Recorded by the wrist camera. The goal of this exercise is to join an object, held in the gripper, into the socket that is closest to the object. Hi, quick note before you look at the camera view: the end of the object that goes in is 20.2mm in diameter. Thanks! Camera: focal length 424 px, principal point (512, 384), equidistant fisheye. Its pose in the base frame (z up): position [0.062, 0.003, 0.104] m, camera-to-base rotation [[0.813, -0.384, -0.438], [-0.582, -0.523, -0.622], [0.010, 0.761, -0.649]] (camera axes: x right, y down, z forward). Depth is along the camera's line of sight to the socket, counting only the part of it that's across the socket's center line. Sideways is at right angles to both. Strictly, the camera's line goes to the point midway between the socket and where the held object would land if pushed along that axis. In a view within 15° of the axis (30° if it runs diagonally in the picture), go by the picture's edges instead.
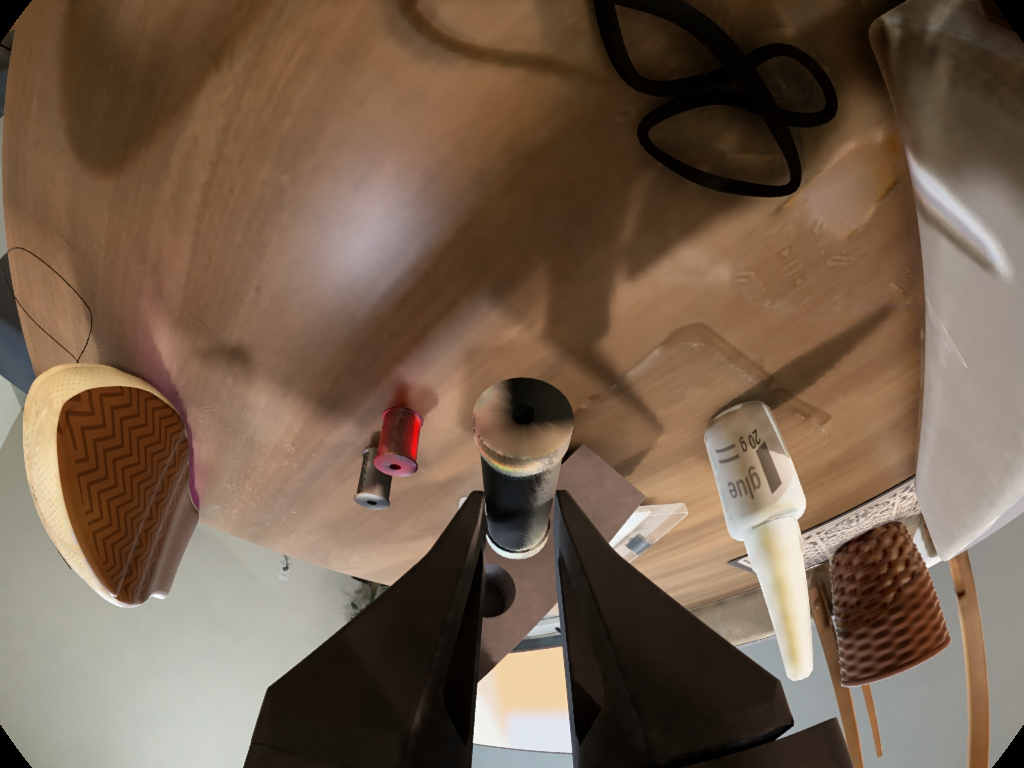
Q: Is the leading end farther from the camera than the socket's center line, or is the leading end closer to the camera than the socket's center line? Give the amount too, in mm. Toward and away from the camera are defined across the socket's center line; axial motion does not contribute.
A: 15.0 mm farther

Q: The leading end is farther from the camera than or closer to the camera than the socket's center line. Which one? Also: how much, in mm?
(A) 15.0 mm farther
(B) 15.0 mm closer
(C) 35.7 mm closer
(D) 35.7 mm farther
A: A

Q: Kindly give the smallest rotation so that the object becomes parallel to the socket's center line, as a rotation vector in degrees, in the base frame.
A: [1, -1, -9]

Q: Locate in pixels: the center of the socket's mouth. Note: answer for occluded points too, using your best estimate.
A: (487, 590)

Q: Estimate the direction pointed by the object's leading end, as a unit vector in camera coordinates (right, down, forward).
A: [-0.01, 0.66, 0.75]

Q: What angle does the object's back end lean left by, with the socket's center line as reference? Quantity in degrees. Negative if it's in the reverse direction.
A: 9

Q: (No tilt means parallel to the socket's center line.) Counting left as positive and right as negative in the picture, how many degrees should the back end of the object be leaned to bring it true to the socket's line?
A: -9°

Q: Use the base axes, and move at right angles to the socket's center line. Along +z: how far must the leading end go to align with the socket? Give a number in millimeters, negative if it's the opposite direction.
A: 13.7

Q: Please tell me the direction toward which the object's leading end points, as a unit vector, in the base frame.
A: [-0.59, -0.81, 0.02]

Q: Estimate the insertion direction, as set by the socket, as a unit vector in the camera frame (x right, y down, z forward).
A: [-0.17, 0.64, 0.75]

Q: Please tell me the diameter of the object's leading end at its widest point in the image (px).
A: 63

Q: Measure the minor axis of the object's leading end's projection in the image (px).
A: 57

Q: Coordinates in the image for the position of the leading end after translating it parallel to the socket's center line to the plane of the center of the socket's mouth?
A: (503, 556)

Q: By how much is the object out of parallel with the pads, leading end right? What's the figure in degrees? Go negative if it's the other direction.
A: -1

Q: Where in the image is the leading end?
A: (517, 530)

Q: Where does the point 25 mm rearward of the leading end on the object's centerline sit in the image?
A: (519, 496)
